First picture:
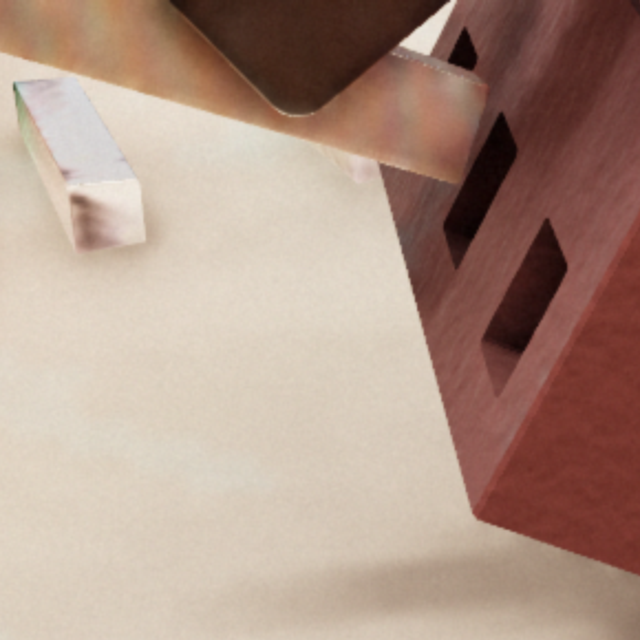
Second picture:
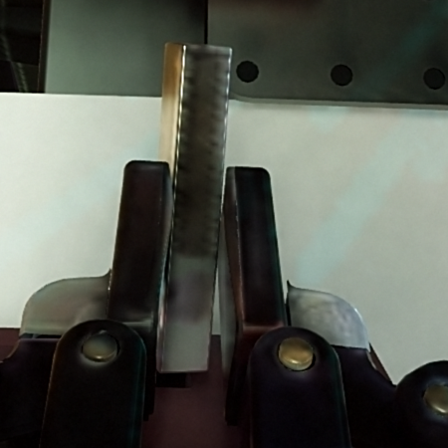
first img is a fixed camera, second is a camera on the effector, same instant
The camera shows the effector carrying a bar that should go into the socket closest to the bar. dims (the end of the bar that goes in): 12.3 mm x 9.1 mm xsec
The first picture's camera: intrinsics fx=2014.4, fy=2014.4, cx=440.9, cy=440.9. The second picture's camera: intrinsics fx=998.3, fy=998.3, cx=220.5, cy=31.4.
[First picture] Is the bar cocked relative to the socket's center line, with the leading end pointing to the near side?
Yes
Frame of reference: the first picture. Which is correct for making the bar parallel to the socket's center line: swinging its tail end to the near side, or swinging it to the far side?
Near side
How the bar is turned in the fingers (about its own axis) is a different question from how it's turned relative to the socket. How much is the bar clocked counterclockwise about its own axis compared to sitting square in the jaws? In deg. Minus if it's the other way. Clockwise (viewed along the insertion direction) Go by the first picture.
+14
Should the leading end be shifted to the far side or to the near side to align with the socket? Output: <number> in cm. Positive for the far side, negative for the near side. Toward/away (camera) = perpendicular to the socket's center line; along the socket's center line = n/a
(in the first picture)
-0.15
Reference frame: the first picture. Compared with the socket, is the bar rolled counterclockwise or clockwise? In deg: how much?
Counterclockwise, 11°
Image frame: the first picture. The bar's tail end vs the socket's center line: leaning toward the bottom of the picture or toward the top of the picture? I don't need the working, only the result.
Down
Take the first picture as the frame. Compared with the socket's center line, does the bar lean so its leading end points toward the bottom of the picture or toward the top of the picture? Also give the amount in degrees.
Up, 5°
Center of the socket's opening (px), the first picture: [479, 190]
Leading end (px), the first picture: [468, 128]
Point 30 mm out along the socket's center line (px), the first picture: [224, 87]
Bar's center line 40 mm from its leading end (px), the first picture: [112, 16]
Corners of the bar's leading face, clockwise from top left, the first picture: [476, 72], [494, 86], [460, 186], [443, 169]
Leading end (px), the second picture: [176, 363]
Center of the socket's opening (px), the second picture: [156, 367]
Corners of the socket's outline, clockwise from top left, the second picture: [123, 348], [187, 351], [192, 388], [123, 386]
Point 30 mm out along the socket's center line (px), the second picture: [168, 209]
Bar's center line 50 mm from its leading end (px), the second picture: [195, 84]
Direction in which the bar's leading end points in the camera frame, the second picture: [-0.07, 1.00, 0.02]
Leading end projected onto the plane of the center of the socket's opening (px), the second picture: [175, 380]
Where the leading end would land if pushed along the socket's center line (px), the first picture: [494, 139]
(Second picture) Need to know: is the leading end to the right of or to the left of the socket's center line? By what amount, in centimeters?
Right, 0.35 cm
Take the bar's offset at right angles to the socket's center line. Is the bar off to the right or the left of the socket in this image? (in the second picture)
The right
